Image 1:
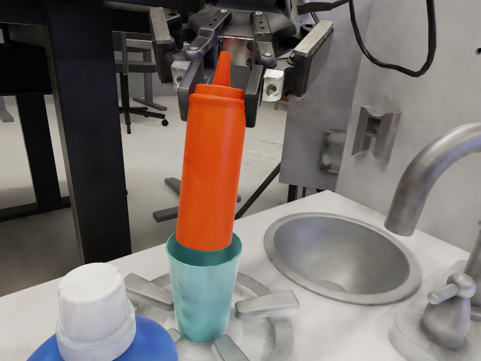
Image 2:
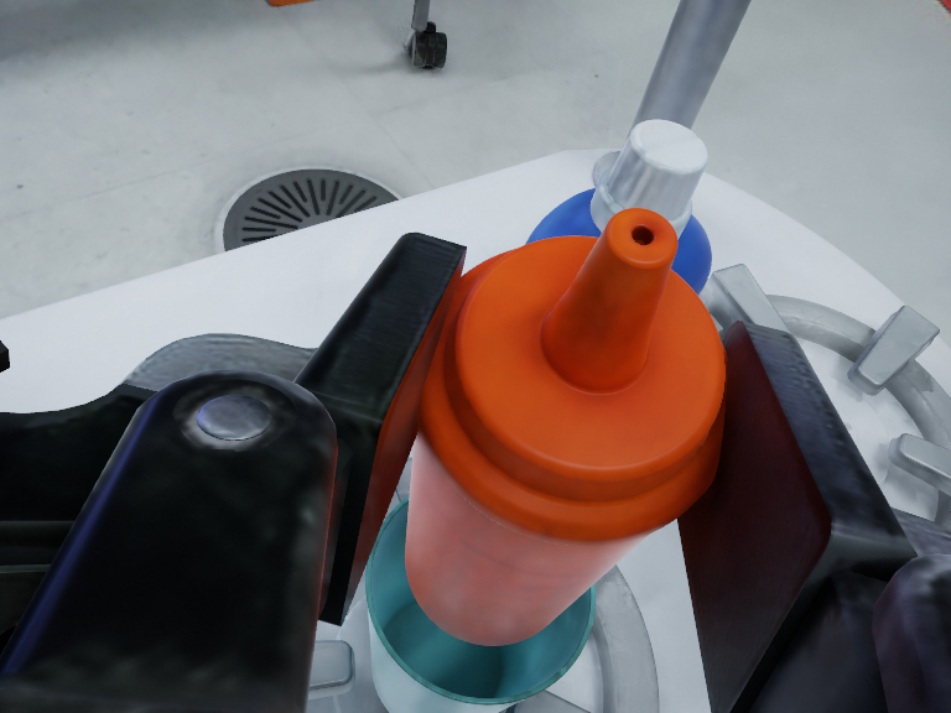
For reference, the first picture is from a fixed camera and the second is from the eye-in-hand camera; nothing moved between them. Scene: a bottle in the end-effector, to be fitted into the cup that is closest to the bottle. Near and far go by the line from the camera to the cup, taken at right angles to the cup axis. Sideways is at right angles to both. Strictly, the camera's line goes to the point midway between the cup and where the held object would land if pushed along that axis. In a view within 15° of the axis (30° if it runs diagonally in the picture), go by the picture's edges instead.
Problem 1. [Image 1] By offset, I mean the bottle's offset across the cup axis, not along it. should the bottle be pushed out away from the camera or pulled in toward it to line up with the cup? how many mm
pushed out away from the camera, 3 mm

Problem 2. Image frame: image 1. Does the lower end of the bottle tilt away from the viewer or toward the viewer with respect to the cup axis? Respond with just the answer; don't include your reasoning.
toward

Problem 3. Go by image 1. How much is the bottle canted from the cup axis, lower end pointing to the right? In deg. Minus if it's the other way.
-4

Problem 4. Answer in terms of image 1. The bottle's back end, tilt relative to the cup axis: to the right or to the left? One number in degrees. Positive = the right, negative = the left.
4
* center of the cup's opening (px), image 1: (204, 243)
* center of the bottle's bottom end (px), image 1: (203, 239)
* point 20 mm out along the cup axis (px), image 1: (205, 216)
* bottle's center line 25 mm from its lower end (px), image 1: (208, 201)
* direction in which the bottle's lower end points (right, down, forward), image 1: [-0.13, 0.97, 0.23]
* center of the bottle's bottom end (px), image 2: (490, 556)
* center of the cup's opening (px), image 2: (483, 579)
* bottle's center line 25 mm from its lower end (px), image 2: (505, 524)
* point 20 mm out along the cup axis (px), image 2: (502, 542)
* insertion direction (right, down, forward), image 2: [-0.17, 0.58, 0.80]
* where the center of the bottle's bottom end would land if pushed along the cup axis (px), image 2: (485, 566)
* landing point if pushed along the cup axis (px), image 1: (203, 246)
